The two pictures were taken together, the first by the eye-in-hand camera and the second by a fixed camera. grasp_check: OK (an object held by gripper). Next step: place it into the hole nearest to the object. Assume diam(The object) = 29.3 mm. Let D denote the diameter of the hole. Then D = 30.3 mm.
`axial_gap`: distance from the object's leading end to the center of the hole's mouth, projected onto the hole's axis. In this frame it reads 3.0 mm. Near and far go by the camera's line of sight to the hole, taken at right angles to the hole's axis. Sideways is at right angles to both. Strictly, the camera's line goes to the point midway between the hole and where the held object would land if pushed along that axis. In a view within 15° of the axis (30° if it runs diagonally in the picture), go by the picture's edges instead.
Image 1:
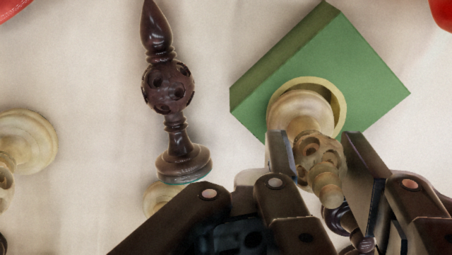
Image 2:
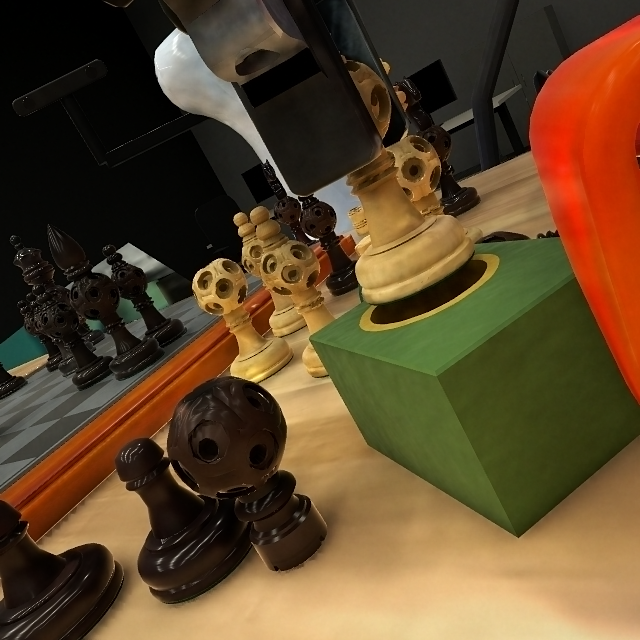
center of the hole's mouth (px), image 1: (306, 114)
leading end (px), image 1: (299, 119)
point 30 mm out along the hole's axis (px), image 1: (319, 143)
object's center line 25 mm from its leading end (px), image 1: (308, 144)
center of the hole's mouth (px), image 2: (427, 290)
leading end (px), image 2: (420, 276)
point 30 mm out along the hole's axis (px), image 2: (371, 176)
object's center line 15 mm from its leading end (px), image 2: (392, 221)
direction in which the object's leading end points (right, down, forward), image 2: [0.47, 0.85, 0.23]
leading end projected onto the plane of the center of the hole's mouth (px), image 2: (425, 287)
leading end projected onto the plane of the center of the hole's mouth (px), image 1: (298, 116)
